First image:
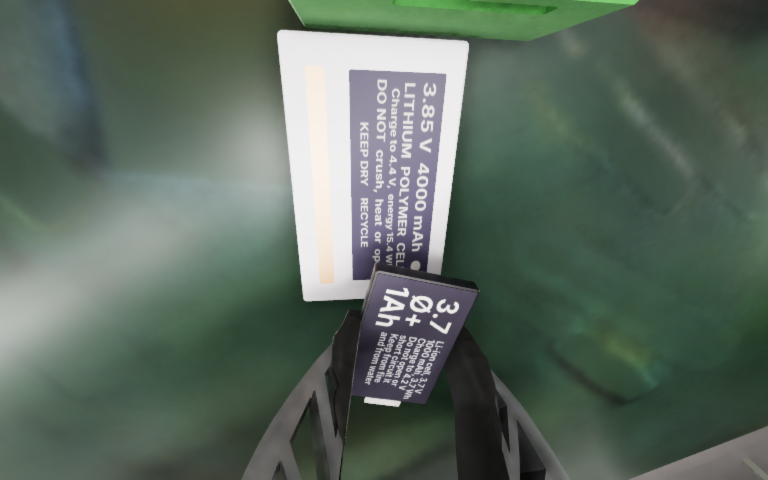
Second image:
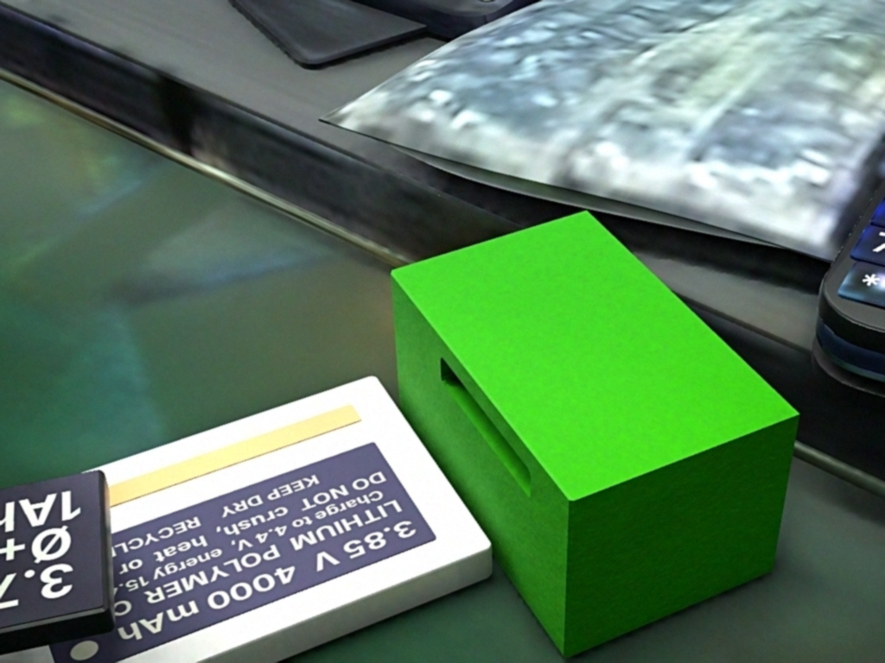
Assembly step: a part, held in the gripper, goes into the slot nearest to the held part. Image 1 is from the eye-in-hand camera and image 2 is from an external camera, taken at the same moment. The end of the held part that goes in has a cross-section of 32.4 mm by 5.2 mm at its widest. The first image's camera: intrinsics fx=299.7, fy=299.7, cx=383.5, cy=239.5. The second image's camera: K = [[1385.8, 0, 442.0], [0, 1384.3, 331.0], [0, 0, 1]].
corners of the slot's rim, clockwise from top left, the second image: [440, 354], [530, 471], [530, 499], [441, 381]
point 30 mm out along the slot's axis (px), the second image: [319, 481]
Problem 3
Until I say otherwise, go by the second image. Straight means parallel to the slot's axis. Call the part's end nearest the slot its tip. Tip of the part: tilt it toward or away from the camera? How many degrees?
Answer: Away, 10.3°
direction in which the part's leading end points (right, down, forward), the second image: [0.97, -0.18, 0.14]
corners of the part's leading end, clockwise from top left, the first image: [375, 260], [476, 281], [482, 290], [375, 270]
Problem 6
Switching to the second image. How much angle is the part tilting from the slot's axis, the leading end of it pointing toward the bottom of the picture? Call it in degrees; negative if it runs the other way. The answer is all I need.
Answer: 8.2
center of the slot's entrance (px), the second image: [483, 423]
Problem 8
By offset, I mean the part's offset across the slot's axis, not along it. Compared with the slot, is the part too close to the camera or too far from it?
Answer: Too far
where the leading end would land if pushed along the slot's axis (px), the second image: [475, 416]
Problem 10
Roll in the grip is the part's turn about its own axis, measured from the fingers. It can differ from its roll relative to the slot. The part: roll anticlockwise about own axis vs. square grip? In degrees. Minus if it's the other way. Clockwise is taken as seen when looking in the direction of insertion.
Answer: -0.3
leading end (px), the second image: [109, 545]
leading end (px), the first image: [428, 275]
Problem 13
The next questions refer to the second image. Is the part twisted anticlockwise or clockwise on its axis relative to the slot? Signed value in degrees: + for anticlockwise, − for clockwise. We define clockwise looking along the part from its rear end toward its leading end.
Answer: 1.9
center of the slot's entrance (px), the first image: [474, 5]
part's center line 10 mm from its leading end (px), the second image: [45, 558]
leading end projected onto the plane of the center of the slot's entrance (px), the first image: [458, 6]
